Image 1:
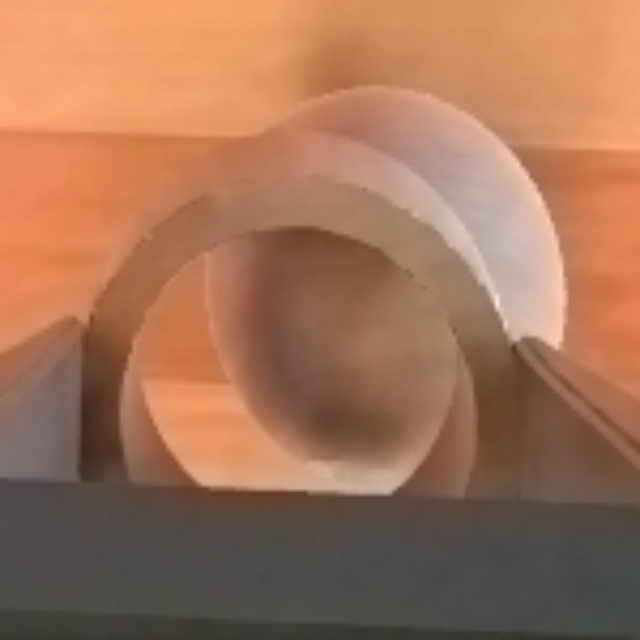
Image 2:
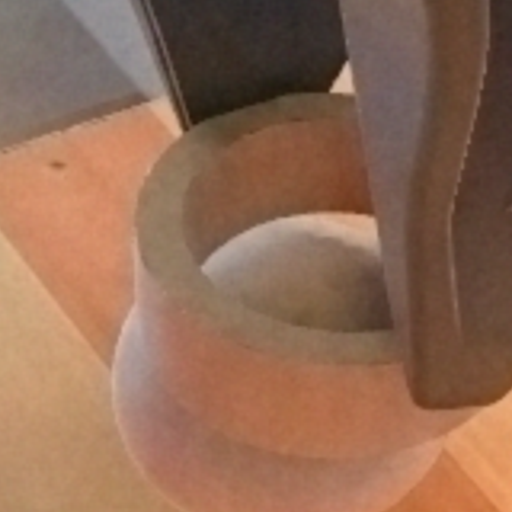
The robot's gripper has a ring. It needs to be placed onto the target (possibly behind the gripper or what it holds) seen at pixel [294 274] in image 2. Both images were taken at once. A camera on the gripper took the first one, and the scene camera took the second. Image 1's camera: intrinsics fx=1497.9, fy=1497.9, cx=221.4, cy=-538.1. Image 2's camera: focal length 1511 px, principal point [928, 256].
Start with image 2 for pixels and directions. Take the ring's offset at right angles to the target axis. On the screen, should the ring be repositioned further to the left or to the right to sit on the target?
It should be repositioned further to the left.
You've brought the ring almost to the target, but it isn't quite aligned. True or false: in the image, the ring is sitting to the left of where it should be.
False
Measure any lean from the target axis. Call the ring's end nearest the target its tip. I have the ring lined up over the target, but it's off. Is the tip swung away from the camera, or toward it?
Toward the camera.
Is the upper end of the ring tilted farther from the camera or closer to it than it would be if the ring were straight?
farther
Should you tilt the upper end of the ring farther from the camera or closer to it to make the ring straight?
closer
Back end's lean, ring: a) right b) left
a
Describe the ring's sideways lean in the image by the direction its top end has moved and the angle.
Right, 2°
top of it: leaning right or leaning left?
right
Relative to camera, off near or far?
Near
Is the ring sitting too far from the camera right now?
No
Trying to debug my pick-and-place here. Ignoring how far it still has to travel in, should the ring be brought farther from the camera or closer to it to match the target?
Farther
